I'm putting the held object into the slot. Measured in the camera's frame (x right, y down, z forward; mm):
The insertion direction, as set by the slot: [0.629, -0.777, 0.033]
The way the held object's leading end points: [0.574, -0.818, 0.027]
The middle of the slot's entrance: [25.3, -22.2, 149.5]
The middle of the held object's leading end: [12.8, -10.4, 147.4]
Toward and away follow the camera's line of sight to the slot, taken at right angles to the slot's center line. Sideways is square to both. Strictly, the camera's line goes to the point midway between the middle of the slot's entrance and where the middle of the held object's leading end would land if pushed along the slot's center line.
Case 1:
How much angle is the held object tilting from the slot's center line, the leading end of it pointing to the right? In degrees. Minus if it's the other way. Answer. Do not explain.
-3.9
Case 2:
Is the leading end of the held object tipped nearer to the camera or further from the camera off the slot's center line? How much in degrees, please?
nearer, 0.5°
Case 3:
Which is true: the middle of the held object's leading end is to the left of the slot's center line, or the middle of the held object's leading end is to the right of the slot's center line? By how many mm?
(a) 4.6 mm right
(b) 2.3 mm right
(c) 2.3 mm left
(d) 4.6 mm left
c
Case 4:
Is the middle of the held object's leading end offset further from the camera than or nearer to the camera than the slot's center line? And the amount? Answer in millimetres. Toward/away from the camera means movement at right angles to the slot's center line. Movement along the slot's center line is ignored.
nearer, 1.6 mm
